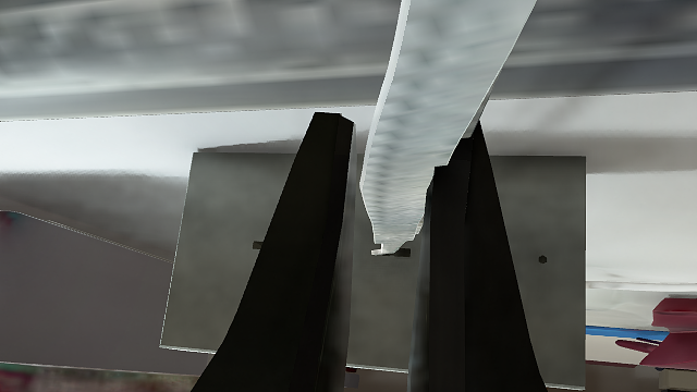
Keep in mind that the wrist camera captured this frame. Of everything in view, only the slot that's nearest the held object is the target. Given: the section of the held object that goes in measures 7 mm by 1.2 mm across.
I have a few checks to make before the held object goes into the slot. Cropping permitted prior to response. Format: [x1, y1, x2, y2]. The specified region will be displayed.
[320, 200, 430, 310]
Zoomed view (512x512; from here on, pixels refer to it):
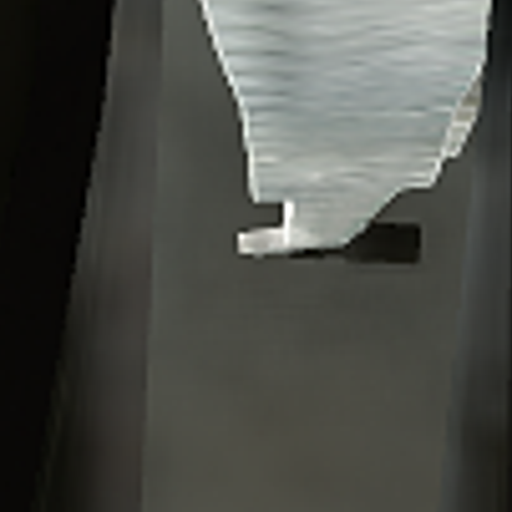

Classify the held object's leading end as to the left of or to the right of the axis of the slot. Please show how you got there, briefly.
Leading end at [294, 241], slot at [353, 241]
Gap along the axis ≈ 6.3 mm
Pushed straight in, it lands at [314, 262]
Its miss has a component of 39.8 px to the left
Scale that way ≈ 15.93 px/mm
Offset = 39.8 / 15.93 = 2.5 mm
So: Left

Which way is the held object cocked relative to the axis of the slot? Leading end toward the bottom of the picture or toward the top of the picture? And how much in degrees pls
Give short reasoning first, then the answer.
Leading end at [294, 241]
50 mm back along its center line: [314, 132]
If it were straight, that would be at [73, 15]
The difference has a component of 124.0 px toward the bottom of the picture
At about 21.82 px/mm, that's 124.0 / 21.82 = 5.7 mm
Its rear end leans asin(5.7 / 50) = 7° that way, so its leading end points toward the top of the picture
So: 7° up

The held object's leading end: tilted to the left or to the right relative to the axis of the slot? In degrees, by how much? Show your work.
Leading end at [294, 241]
50 mm back along its center line: [314, 132]
If it were straight, that would be at [73, 15]
The difference has a component of 232.5 px to the right
At about 22.04 px/mm, that's 232.5 / 22.04 = 10.5 mm
Its rear end leans asin(10.5 / 50) = 12° that way, so its leading end points to the left
So: 12° left

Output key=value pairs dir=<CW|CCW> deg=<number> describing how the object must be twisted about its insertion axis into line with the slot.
dir=CW deg=11

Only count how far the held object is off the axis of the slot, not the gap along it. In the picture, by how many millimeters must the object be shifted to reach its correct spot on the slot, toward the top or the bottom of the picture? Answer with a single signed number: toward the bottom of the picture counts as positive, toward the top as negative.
-1.2 mm
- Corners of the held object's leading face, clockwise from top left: [244, 236], [341, 226], [343, 246], [247, 256]
